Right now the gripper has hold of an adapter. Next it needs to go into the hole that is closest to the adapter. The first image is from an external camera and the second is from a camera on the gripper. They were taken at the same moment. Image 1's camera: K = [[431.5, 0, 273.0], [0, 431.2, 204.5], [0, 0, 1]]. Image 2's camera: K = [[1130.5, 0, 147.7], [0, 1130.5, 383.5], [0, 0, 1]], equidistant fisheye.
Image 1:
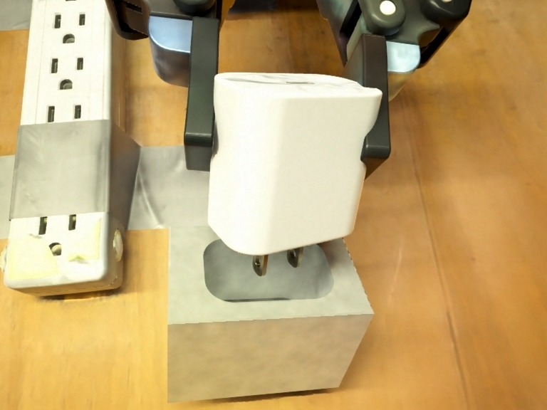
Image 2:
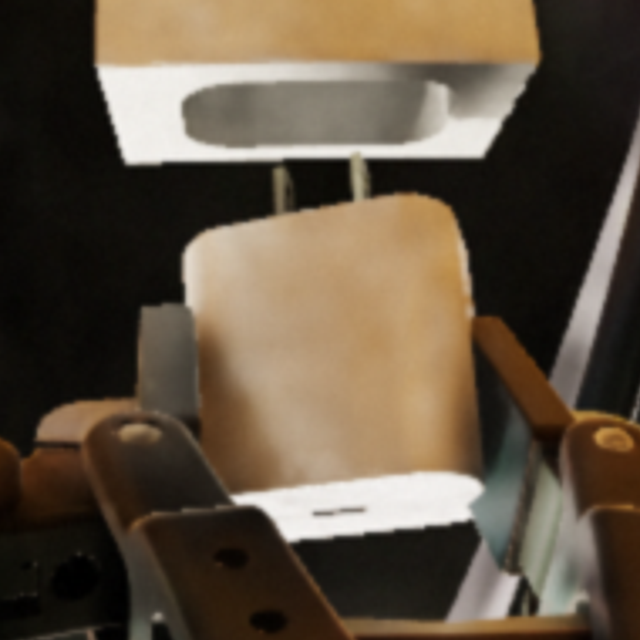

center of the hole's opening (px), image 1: [268, 266]
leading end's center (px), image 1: [276, 269]
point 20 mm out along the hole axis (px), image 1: [278, 222]
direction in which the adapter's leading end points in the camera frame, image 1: [-0.11, 0.90, 0.43]
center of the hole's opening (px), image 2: [318, 115]
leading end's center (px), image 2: [320, 164]
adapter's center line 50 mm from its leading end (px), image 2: [338, 461]
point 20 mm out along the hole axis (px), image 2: [324, 237]
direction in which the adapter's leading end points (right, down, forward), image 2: [0.01, -0.93, 0.38]
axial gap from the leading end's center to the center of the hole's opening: 6.0 mm
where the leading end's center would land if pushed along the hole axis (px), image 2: [318, 130]
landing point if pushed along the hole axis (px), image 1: [273, 281]
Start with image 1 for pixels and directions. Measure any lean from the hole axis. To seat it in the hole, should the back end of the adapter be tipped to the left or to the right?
right
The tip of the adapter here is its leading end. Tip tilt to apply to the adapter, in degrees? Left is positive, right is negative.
+5°
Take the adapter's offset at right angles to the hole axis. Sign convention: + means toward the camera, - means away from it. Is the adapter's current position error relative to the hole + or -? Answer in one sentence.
The error is +.
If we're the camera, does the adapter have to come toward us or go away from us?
away from us
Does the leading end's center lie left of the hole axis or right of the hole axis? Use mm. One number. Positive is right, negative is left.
2.6
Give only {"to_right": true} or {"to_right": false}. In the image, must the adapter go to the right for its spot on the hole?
{"to_right": false}
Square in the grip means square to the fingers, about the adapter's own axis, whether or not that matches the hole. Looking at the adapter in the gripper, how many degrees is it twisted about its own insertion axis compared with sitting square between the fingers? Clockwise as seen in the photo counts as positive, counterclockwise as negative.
-25°
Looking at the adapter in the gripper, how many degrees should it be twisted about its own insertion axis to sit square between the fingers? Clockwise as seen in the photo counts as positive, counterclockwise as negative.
25°
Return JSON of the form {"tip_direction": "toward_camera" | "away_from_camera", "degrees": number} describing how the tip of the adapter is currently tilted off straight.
{"tip_direction": "toward_camera", "degrees": 13}
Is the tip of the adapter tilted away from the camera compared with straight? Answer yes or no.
no
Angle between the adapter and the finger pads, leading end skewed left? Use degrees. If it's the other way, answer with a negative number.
0
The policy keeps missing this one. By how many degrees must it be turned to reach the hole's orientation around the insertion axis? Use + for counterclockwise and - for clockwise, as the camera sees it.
-19°
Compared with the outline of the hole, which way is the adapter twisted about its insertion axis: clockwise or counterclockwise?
It's twisted counterclockwise.
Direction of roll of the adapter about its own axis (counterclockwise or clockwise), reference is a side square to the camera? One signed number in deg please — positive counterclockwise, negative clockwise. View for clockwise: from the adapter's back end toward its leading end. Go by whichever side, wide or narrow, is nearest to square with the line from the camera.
35
